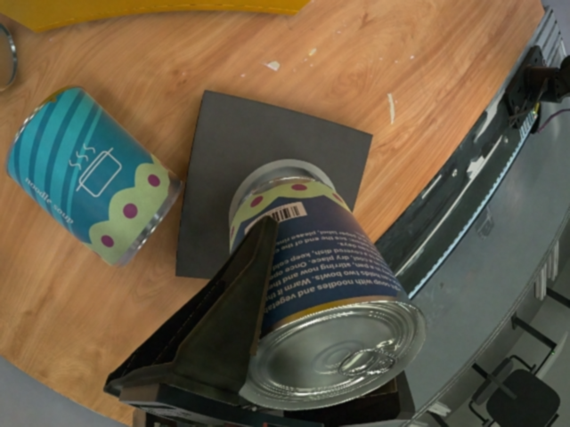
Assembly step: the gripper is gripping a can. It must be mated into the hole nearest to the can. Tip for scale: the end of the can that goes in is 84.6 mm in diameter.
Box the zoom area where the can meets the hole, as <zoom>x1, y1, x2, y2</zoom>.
<zoom>120, 80, 440, 400</zoom>
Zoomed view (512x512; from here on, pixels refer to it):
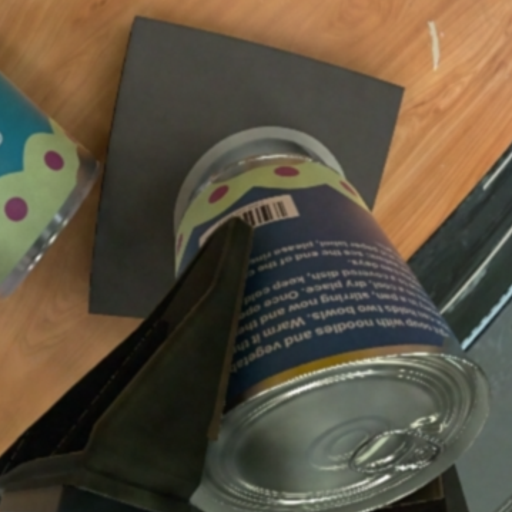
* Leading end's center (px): [273, 240]
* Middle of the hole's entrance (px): [267, 219]
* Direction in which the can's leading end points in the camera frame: [-0.16, -0.49, 0.86]
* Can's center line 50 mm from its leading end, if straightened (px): [320, 290]
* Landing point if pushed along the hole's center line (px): [249, 214]
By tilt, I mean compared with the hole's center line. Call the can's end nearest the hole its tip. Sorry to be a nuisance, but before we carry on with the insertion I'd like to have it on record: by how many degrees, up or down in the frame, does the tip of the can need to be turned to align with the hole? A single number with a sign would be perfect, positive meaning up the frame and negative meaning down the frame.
-11°
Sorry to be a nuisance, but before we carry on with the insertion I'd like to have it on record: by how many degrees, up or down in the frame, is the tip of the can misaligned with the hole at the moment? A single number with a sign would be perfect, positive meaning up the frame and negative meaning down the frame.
+11°
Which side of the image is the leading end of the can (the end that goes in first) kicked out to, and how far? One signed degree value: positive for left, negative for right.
-9°
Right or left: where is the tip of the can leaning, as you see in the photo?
right
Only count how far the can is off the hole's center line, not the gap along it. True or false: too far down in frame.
False
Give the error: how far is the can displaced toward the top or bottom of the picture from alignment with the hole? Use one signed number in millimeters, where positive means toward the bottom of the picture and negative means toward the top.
-3.7 mm
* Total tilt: 14 deg
